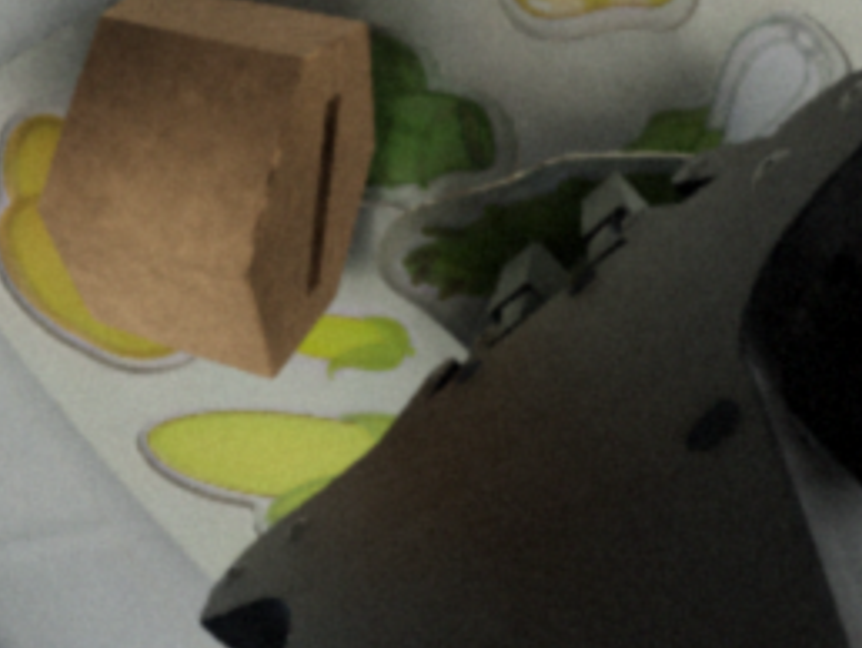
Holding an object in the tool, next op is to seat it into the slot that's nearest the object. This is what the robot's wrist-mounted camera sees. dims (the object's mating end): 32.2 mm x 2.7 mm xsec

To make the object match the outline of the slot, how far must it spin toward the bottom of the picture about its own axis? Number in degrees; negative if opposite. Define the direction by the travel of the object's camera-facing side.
7.3
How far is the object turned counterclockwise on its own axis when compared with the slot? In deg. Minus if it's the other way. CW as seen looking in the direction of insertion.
-7.3
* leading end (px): (378,249)
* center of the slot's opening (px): (322,198)
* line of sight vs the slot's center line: 74.3°
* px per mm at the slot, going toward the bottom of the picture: 5.8
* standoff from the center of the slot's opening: 11.7 mm
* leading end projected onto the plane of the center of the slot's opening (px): (312,233)
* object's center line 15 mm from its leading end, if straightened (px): (465,268)
